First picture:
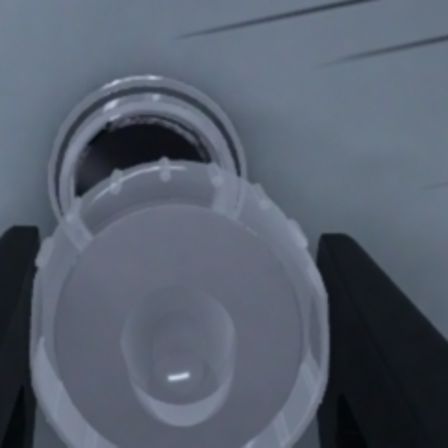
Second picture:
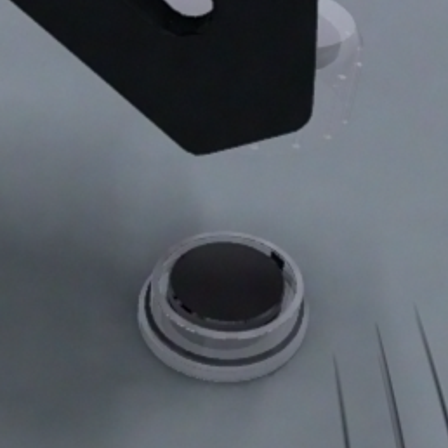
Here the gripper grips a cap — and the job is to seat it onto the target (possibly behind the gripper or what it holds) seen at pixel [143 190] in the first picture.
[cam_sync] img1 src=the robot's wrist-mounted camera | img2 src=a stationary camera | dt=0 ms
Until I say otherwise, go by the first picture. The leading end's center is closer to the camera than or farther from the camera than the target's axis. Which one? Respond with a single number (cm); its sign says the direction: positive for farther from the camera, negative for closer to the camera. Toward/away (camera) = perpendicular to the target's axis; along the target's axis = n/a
0.15

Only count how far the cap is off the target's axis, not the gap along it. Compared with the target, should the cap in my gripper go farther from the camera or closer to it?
It should go closer to the camera.

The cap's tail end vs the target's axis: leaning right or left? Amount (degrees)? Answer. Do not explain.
1 degree left

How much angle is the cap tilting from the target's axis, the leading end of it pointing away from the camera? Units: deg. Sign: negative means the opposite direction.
6

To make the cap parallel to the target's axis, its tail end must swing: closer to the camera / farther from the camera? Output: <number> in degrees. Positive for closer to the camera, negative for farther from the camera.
-6
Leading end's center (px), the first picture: (175, 301)
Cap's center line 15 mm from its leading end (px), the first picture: (179, 352)
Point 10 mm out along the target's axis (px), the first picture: (145, 213)
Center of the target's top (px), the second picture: (227, 277)
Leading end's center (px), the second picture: (236, 93)
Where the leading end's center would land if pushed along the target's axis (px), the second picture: (217, 286)
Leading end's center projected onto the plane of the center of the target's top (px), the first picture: (162, 199)

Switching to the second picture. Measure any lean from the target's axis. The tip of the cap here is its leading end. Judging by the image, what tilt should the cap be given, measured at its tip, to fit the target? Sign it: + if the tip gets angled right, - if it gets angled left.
6°

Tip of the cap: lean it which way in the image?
Right
